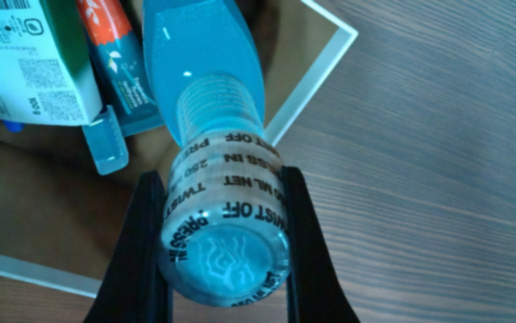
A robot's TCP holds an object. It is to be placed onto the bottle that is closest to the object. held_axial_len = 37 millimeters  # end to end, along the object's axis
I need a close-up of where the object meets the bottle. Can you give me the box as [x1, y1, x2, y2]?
[120, 103, 340, 323]
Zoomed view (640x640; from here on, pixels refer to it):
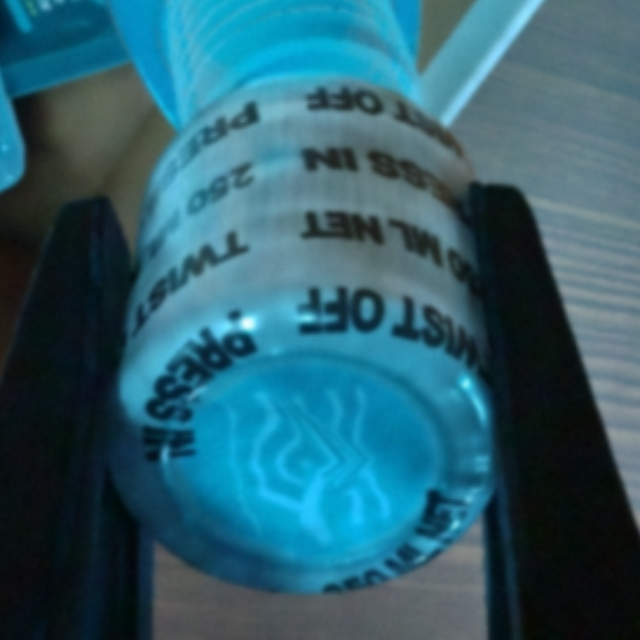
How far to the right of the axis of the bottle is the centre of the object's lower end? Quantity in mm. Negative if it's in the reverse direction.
-1.2
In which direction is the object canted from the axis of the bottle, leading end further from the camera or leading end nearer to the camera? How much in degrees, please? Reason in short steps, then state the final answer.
Leading end at (314, 204)
30 mm back along its center line: (307, 408)
If it were straight, that would be at (372, 425)
The difference has a component of 28.2 px nearer to the camera
At about 8.57 px/mm, that's 28.2 / 8.57 = 3.3 mm
Its tail end leans asin(3.3 / 30) = 6° that way, so its leading end points further from the camera
Answer: Further, 6°
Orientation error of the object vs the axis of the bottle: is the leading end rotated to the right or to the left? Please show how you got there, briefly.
Leading end at (314, 204)
30 mm back along its center line: (307, 408)
If it were straight, that would be at (372, 425)
The difference has a component of 58.4 px to the left
At about 12.35 px/mm, that's 58.4 / 12.35 = 4.7 mm
Its tail end leans asin(4.7 / 30) = 9° that way, so its leading end points to the right
Answer: Right
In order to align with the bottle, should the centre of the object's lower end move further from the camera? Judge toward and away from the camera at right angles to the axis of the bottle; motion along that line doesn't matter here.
No
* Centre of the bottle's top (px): (310, 141)
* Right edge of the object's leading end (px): (471, 175)
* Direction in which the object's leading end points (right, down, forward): [-0.03, -0.53, 0.85]
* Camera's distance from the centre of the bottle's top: 14.3 cm
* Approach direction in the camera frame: [-0.20, -0.58, 0.79]
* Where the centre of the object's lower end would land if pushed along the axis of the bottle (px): (308, 179)
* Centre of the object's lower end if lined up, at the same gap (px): (317, 165)
